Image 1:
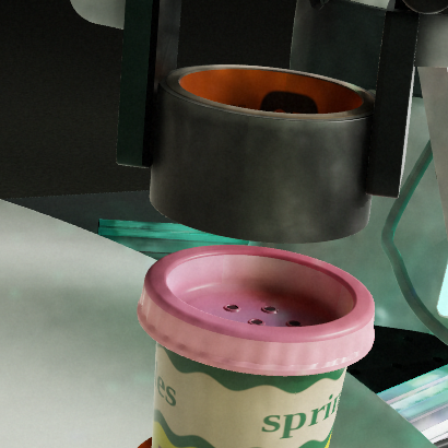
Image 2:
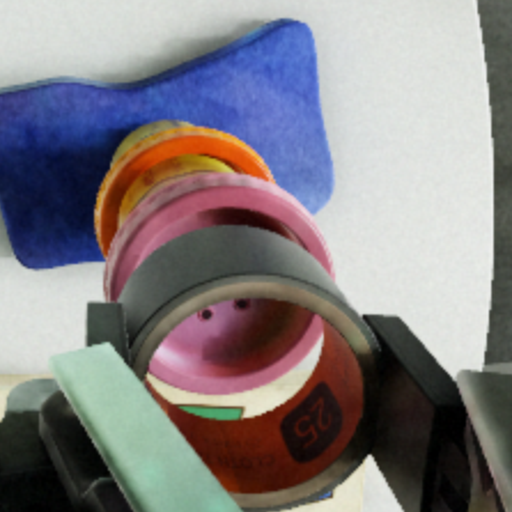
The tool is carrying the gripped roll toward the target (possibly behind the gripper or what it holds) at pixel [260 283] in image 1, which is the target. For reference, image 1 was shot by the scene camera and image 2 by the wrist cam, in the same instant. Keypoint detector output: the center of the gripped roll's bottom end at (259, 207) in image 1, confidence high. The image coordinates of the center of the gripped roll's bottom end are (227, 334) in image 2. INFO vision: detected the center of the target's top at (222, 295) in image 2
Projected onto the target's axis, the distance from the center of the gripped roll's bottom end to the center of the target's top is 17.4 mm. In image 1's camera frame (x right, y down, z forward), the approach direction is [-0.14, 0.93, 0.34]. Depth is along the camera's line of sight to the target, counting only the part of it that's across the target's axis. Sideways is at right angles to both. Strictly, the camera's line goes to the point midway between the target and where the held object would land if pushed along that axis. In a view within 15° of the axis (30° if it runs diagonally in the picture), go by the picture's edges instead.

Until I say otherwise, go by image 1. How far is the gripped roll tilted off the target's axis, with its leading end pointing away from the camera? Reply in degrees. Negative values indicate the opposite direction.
-0.5
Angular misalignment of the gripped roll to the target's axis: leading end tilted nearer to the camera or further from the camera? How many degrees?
0.5° nearer
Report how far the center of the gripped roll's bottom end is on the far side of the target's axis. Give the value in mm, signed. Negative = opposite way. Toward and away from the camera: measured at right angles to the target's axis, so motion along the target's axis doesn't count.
-0.9
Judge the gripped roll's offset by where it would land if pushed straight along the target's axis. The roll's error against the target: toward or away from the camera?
Toward
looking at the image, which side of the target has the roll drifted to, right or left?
left
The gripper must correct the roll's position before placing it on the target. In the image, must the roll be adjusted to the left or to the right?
To the right
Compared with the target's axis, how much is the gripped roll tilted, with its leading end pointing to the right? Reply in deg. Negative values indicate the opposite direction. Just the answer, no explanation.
1.3
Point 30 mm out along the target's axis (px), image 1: (277, 150)
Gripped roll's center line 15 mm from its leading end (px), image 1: (266, 138)
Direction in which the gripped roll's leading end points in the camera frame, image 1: [-0.12, 0.93, 0.34]
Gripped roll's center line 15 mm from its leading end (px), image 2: (241, 369)
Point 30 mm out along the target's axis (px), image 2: (252, 358)
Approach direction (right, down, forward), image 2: [0.01, -0.27, 0.96]
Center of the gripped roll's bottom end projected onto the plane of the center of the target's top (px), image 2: (212, 300)
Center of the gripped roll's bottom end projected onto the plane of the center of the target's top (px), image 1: (250, 284)
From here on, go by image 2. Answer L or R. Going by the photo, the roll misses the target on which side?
L
